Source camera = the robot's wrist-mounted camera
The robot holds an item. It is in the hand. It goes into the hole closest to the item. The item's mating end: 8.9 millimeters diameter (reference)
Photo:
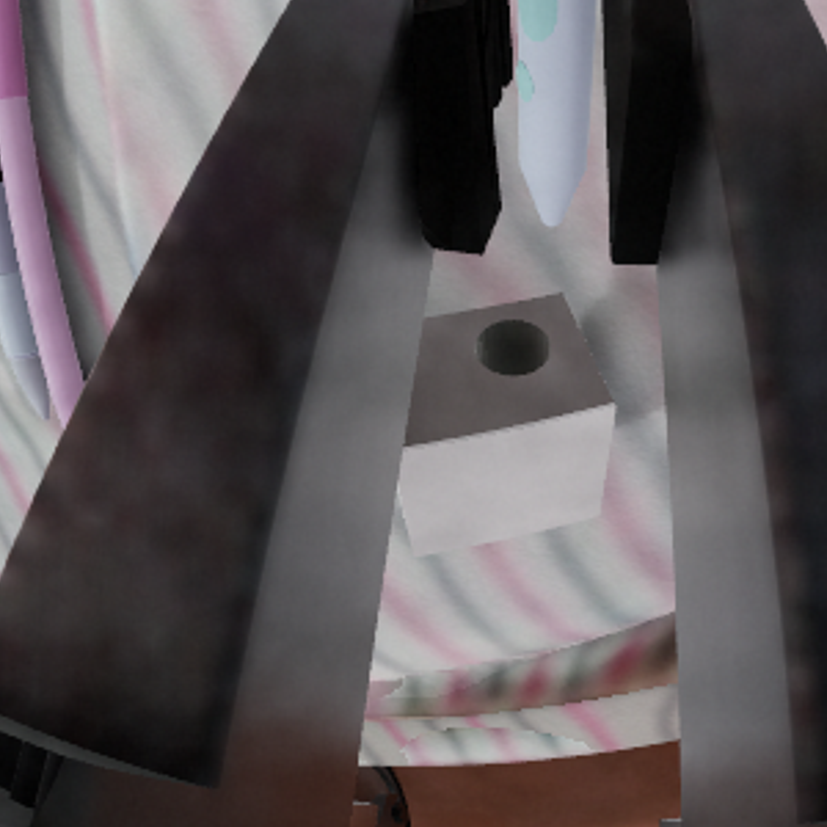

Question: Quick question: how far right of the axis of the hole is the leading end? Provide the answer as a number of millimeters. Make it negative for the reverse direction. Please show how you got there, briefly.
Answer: Leading end at [552, 218], hole at [513, 347]
Gap along the axis ≈ 21.9 mm
Pushed straight in, it lands at [548, 320]
Its miss has a component of 34.5 px right
Scale that way ≈ 6.45 px/mm
Offset = 34.5 / 6.45 = 5.3 mm
Final answer: 5.3
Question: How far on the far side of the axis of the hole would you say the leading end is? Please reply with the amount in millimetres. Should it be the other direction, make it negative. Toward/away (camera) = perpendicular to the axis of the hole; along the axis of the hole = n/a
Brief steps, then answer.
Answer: Leading end at [552, 218], hole at [513, 347]
Gap along the axis ≈ 21.9 mm
Pushed straight in, it lands at [548, 320]
Its miss has a component of 27.9 px farther from the camera
Scale that way ≈ 4.7 px/mm
Offset = 27.9 / 4.7 = 5.9 mm
Final answer: 5.9
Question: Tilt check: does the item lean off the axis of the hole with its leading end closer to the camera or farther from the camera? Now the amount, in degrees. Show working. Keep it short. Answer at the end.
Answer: Leading end at [552, 218]
30 mm back along its center line: [556, 56]
If it were straight, that would be at [558, 34]
The difference has a component of 19.1 px closer to the camera
At about 4.02 px/mm, that's 19.1 / 4.02 = 4.8 mm
Its tail end leans asin(4.8 / 30) = 9° that way, so its leading end points farther from the camera
Final answer: farther, 9°
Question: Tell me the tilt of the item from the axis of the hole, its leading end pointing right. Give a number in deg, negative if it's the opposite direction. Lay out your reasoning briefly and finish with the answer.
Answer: Leading end at [552, 218]
30 mm back along its center line: [556, 56]
If it were straight, that would be at [558, 34]
The difference has a component of 3.0 px left
At about 8.26 px/mm, that's 3.0 / 8.26 = 0.4 mm
Its tail end leans asin(0.4 / 30) = 1° that way, so its leading end points right
Final answer: 1
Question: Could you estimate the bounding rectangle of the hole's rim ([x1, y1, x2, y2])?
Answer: [475, 320, 550, 375]
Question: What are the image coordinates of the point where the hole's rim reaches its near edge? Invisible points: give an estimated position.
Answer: [512, 376]
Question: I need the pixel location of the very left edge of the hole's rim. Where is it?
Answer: [475, 346]
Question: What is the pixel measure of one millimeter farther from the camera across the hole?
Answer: 4.8
